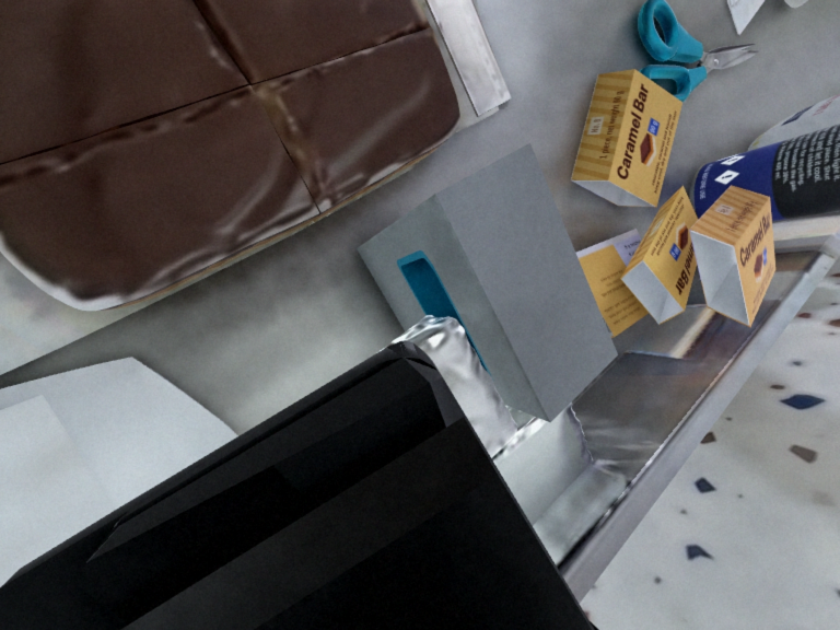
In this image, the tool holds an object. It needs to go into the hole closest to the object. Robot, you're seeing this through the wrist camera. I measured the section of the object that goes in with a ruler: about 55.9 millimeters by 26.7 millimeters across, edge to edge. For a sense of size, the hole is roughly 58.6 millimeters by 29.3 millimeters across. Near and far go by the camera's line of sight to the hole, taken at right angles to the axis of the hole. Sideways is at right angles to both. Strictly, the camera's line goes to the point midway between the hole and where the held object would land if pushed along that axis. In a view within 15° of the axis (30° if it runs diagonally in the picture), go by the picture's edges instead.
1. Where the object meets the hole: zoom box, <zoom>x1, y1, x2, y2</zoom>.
<zoom>340, 160, 740, 560</zoom>
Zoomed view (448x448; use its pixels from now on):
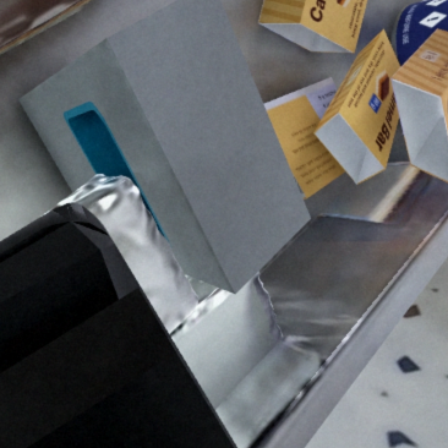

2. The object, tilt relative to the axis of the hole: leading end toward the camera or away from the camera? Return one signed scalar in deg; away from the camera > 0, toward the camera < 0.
-2

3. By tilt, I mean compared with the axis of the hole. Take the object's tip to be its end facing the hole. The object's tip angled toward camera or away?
toward

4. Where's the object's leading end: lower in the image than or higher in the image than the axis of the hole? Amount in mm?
Lower, 25.0 mm

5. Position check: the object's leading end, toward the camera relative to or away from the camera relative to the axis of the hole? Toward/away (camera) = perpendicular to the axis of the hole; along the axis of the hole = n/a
Toward

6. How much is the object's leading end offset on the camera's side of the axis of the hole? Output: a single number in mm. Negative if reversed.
7.5

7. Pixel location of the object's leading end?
[152, 234]

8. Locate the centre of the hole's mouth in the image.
[115, 179]

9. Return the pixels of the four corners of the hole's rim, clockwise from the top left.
[66, 118], [96, 108], [169, 245], [129, 232]

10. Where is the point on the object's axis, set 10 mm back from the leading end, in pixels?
[132, 251]

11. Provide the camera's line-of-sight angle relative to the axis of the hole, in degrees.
67°

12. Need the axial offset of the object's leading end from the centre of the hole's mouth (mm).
5.0 mm

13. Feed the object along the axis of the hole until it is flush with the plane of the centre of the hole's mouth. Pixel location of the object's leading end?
[162, 226]

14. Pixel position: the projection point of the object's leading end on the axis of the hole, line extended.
[106, 185]
